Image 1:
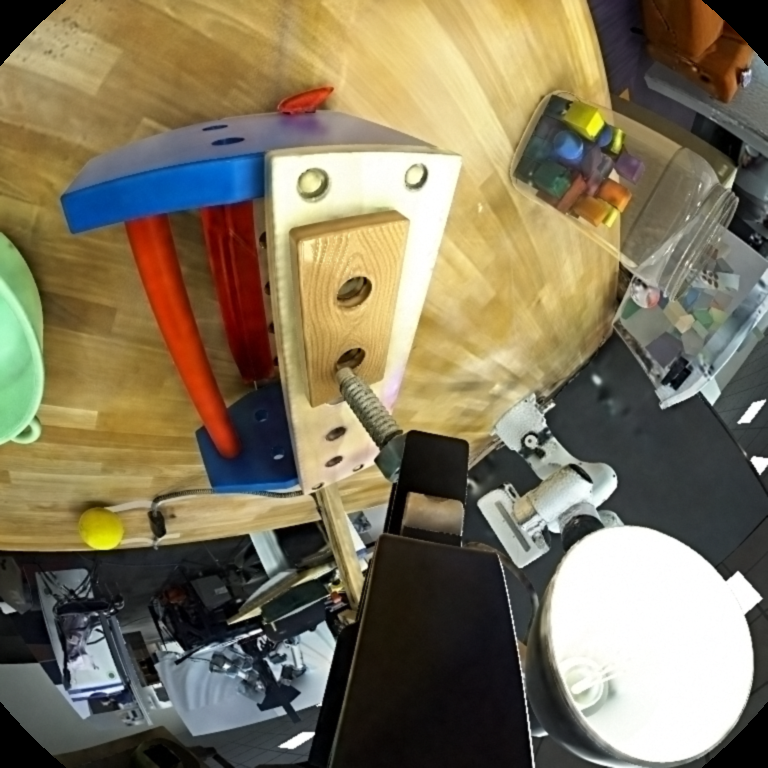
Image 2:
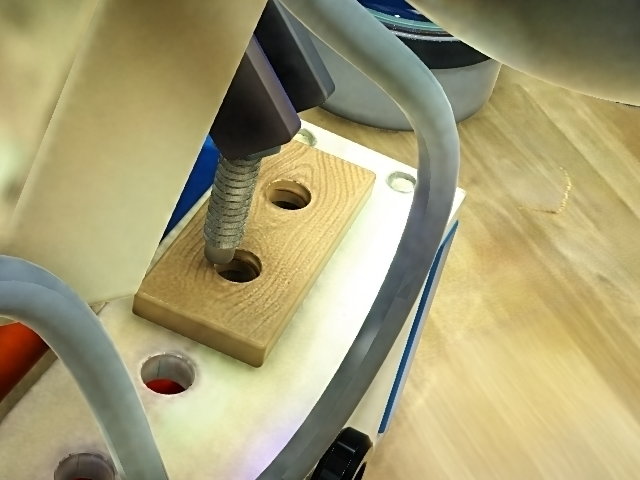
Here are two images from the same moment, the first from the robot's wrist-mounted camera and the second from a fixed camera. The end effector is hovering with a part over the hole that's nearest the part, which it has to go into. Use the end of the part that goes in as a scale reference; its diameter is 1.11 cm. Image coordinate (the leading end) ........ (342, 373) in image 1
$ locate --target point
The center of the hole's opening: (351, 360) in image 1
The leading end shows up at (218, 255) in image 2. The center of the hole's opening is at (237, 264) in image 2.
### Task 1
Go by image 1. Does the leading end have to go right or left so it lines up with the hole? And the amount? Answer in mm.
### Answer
6 mm right
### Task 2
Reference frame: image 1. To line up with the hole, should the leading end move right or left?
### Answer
right
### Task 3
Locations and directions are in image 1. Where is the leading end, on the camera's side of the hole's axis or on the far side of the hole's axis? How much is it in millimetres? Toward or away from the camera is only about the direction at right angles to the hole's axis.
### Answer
0 mm
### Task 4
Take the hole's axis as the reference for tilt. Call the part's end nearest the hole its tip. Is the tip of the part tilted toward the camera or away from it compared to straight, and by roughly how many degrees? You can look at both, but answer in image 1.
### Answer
Away from the camera, 2°
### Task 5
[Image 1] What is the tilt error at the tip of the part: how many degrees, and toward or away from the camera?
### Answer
2° away from the camera
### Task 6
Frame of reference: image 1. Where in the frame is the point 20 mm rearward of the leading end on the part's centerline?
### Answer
(366, 406)
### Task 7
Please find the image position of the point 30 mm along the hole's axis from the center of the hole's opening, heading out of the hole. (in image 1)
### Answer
(386, 413)
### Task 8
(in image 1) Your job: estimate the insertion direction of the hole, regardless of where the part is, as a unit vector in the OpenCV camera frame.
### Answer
[-0.51, -0.72, 0.48]
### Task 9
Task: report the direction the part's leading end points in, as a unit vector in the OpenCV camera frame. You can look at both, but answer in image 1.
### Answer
[-0.53, -0.68, 0.50]
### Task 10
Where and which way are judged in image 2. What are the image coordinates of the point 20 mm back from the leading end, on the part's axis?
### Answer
(230, 201)
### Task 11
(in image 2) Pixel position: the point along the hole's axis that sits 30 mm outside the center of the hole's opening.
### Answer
(252, 185)
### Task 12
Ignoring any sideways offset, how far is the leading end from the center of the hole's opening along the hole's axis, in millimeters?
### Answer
3 mm
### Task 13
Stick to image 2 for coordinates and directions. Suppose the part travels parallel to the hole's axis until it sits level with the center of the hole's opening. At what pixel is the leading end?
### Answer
(216, 263)
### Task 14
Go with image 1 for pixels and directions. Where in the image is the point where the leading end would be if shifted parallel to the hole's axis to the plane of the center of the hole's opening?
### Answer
(339, 368)
